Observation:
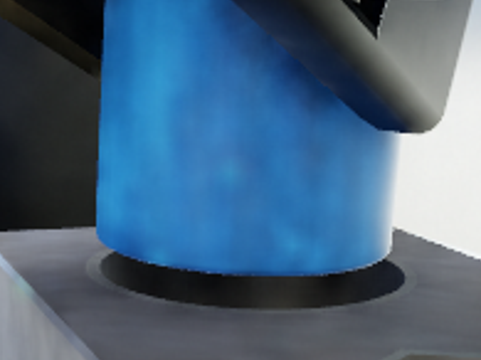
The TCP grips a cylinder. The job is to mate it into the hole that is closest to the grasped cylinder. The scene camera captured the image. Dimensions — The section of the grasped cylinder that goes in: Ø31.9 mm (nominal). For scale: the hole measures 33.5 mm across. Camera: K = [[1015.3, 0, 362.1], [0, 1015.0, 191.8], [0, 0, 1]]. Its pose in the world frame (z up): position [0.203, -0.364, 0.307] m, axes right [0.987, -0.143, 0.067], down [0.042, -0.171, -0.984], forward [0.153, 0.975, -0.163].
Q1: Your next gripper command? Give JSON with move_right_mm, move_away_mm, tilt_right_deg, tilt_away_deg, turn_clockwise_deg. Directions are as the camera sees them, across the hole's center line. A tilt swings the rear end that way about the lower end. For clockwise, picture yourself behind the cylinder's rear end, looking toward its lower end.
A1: {"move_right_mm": 1.2, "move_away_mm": 1.7, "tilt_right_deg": -1, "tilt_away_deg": 0, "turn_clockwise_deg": 0}
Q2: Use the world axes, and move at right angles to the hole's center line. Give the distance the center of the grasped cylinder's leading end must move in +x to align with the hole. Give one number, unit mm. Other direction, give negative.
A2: 1
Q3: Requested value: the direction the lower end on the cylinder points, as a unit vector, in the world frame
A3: [-0.01, 0.00, -1.00]
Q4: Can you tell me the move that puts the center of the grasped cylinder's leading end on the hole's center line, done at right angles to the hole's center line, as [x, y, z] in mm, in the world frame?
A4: [1.3, 1.6, 0.0]
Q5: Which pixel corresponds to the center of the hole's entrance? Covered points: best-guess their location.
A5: (255, 267)
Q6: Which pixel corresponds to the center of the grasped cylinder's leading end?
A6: (245, 242)
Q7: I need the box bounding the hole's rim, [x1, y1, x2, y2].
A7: [99, 235, 405, 309]
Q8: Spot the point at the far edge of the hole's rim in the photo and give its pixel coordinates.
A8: (256, 235)
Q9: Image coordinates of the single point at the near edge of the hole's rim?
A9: (254, 310)
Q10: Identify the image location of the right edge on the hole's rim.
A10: (404, 273)
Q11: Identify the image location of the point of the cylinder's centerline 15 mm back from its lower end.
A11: (254, 104)
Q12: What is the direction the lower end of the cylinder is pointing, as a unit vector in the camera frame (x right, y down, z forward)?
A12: [-0.08, 0.98, 0.16]
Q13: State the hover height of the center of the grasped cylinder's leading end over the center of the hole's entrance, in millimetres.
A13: 3
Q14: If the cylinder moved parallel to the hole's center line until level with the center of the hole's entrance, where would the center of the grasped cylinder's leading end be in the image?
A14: (244, 270)
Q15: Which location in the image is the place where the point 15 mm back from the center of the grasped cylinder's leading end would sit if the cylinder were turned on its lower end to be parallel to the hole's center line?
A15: (252, 104)
